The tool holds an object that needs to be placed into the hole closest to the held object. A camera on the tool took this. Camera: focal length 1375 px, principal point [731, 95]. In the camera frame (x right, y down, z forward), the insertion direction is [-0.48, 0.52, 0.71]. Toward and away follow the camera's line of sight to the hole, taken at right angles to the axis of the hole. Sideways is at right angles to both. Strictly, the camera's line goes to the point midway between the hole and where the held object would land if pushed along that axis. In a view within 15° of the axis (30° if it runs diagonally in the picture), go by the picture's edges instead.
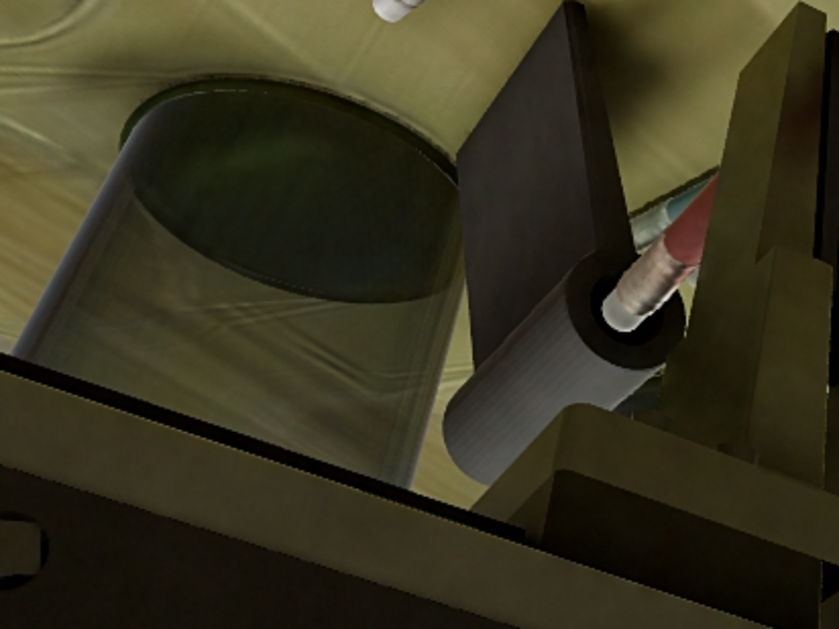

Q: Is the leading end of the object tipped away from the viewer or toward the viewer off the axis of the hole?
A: toward

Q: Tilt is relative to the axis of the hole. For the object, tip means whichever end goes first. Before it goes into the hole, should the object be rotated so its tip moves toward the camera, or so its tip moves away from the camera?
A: It should be rotated so its tip moves away from the camera.

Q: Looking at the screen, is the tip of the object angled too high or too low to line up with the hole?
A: Too low

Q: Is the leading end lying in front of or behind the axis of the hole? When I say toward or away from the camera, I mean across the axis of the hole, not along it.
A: in front

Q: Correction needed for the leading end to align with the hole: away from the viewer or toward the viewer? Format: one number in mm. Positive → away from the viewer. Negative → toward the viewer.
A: 4

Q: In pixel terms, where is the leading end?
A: [618, 315]

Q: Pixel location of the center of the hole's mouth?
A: [627, 307]

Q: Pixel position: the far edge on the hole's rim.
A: [651, 284]

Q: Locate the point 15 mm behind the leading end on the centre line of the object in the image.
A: [661, 269]

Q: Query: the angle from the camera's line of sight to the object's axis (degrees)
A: 39

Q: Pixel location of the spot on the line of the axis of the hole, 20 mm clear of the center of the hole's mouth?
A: [683, 254]

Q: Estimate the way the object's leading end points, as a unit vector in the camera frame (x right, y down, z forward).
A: [-0.49, 0.57, 0.66]

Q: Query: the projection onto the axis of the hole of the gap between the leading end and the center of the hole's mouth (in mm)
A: 3

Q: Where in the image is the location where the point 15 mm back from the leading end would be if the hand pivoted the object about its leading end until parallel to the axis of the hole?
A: [660, 275]
